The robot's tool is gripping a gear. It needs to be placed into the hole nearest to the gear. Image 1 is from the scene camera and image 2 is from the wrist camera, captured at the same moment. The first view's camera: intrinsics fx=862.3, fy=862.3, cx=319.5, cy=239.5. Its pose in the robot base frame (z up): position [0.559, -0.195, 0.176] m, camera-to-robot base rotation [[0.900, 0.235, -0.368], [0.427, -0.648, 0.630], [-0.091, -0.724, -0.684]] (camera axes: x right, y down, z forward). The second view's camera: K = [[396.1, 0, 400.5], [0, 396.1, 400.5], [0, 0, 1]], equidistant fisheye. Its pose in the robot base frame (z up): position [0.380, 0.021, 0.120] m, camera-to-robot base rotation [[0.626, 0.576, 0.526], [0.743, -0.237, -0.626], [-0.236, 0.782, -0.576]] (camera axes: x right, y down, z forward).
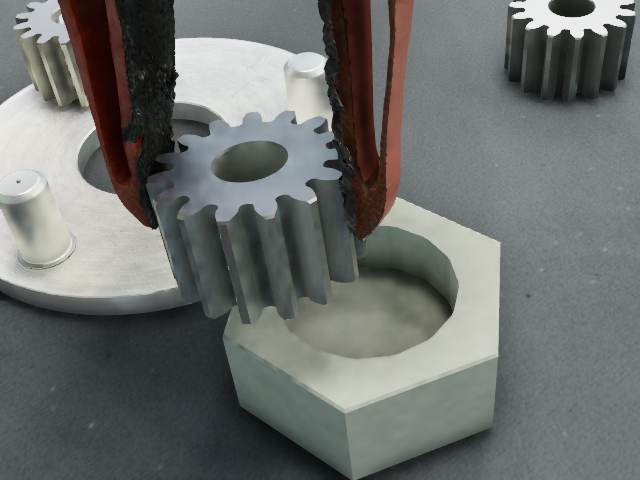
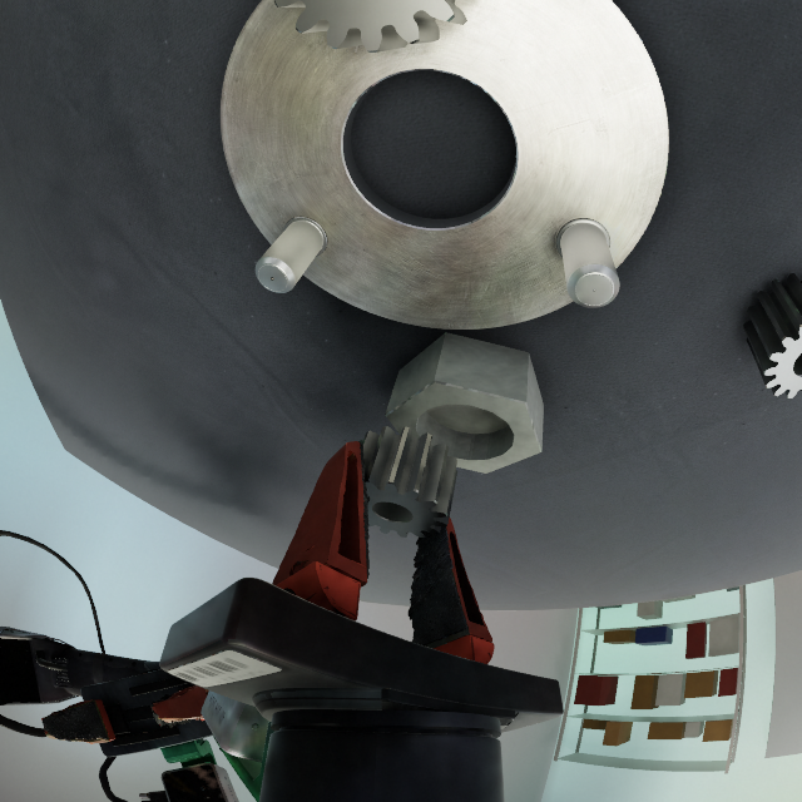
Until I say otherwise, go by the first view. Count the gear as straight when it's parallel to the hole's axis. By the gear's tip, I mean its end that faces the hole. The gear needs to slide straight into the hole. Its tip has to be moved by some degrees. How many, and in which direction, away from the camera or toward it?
7 degrees, away from the camera.
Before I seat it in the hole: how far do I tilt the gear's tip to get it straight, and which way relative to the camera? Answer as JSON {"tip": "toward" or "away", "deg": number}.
{"tip": "away", "deg": 7}
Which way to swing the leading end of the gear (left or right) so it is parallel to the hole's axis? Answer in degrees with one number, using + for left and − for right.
+2
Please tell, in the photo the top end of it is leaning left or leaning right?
left
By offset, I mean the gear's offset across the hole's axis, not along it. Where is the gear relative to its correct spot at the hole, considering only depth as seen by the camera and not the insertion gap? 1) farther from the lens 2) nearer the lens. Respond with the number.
2
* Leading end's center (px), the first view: (270, 259)
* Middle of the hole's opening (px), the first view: (366, 286)
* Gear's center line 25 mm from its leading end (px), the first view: (249, 162)
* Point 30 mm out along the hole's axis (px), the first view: (358, 190)
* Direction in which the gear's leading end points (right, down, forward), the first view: [0.13, 0.80, 0.59]
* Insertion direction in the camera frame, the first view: [0.09, 0.72, 0.68]
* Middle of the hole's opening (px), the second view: (464, 435)
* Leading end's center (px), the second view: (407, 459)
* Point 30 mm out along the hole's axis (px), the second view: (452, 497)
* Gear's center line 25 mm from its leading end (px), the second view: (392, 512)
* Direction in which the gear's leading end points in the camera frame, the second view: [0.23, -0.70, 0.67]
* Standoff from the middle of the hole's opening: 18.3 mm
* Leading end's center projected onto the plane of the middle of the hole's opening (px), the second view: (416, 423)
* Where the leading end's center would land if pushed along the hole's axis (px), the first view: (280, 315)
